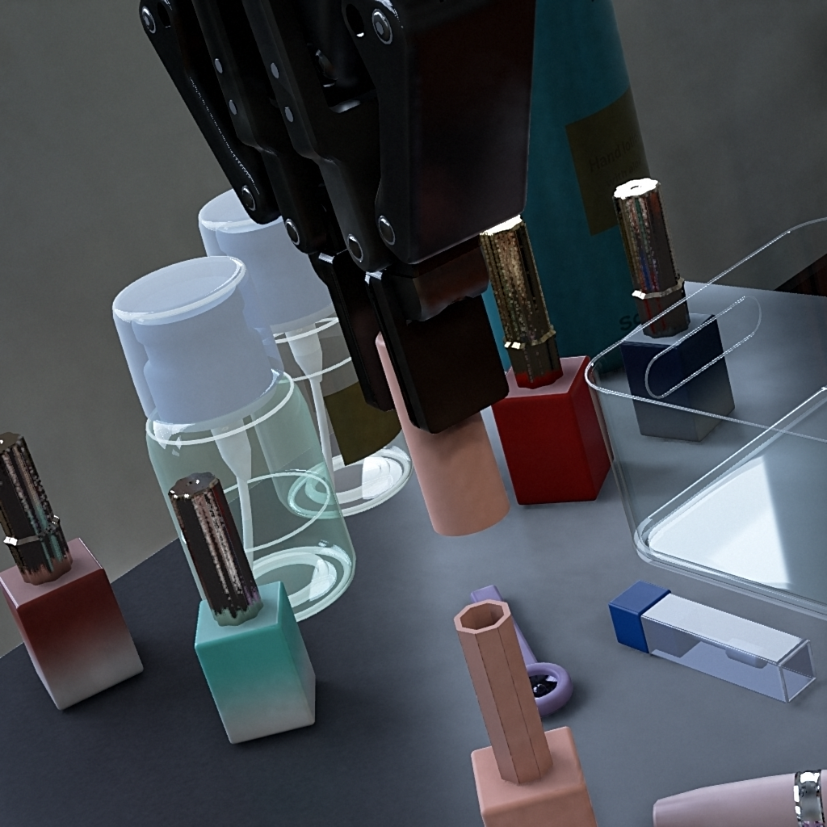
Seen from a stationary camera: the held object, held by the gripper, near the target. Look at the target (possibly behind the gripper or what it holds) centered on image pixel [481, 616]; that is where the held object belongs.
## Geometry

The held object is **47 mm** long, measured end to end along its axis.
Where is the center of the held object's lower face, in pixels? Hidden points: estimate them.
(471, 515)
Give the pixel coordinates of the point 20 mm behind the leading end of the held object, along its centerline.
(446, 437)
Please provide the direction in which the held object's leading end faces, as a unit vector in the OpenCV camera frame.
[0.28, 0.89, 0.37]
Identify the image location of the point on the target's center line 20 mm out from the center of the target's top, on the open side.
(460, 543)
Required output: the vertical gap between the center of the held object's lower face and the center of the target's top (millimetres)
25 mm
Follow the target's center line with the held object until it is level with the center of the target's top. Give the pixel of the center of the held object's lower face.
(498, 608)
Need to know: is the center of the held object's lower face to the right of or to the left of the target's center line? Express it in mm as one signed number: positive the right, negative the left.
+4
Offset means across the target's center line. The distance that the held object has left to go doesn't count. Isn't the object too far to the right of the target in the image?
Yes
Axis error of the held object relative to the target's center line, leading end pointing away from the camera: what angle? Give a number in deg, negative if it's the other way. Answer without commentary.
-3
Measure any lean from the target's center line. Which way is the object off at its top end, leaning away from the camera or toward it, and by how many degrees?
Away from the camera, 3°
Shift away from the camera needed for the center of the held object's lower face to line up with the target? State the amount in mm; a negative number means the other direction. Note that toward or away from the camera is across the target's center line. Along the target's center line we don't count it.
-1
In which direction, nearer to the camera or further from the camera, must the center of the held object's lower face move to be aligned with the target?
nearer
